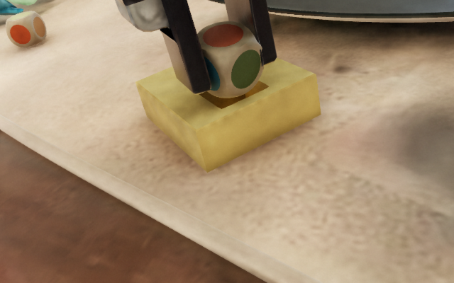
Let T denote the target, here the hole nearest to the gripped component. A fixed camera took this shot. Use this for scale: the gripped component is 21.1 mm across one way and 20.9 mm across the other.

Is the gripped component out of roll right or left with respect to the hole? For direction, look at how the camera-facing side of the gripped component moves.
right
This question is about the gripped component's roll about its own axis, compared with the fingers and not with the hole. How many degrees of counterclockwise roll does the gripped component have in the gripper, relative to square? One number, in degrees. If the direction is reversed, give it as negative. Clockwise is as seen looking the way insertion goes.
15
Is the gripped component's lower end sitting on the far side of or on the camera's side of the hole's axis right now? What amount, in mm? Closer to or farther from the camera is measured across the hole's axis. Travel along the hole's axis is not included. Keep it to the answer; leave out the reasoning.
0.0 mm
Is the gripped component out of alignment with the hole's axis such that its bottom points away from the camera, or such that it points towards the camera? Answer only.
away
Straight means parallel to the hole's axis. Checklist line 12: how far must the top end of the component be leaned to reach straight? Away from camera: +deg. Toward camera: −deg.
12°
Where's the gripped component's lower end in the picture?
[230, 82]
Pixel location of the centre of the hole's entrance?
[231, 89]
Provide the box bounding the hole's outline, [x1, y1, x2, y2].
[194, 71, 270, 109]
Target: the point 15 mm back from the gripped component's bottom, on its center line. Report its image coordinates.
[225, 49]
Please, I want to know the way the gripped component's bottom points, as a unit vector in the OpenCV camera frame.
[0.12, 0.71, 0.69]
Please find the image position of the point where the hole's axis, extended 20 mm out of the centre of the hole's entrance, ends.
[220, 41]
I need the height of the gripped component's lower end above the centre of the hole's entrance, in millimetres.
3.1
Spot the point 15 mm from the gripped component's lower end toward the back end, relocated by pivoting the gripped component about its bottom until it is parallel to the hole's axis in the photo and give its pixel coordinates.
[222, 46]
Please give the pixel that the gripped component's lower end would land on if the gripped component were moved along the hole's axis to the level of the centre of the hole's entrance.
[231, 89]
